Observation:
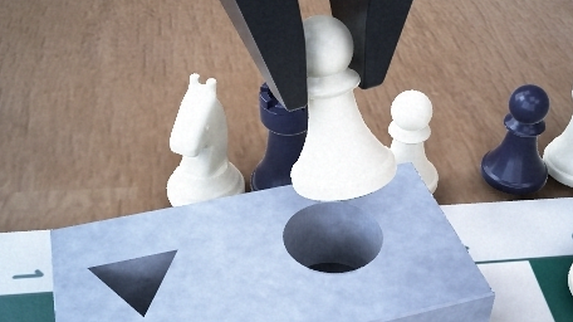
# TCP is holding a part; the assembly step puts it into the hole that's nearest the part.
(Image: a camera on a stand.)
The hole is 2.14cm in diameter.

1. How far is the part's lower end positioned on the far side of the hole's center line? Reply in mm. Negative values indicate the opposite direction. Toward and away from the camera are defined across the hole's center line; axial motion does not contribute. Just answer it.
-3.2

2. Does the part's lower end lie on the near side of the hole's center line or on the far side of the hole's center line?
near side

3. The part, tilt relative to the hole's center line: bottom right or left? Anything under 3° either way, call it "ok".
right

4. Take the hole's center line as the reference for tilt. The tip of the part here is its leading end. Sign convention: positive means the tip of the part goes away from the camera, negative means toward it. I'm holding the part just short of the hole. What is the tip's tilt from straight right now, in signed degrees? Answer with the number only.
-15

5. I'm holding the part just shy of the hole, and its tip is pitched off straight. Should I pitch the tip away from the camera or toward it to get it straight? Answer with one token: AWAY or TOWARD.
AWAY
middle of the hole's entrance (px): x=333, y=235
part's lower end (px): x=345, y=179
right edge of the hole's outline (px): x=383, y=238
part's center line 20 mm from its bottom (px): x=327, y=82
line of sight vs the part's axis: 65°

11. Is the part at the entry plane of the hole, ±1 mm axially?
no
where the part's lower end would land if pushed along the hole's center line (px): x=341, y=246
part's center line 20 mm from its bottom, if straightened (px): x=349, y=94
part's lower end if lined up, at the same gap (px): x=335, y=168
